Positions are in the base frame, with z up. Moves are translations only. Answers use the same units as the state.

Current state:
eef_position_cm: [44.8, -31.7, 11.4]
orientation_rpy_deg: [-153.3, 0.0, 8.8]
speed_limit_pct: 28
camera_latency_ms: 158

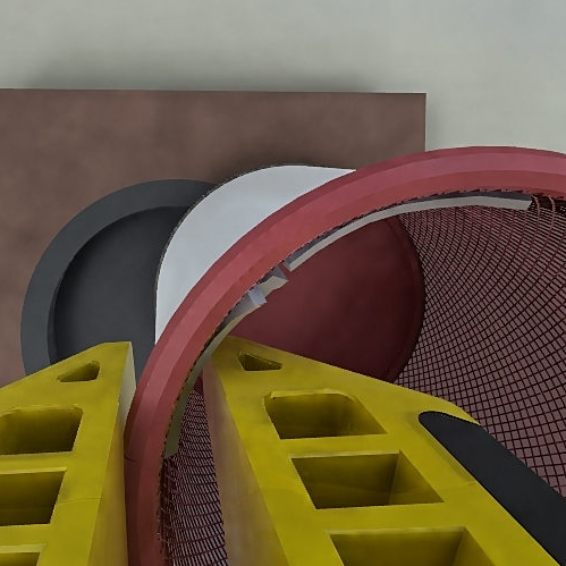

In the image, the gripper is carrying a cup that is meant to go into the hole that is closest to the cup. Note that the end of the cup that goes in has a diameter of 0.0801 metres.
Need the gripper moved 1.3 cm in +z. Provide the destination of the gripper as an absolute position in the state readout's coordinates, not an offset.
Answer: [44.8, -31.7, 12.7]
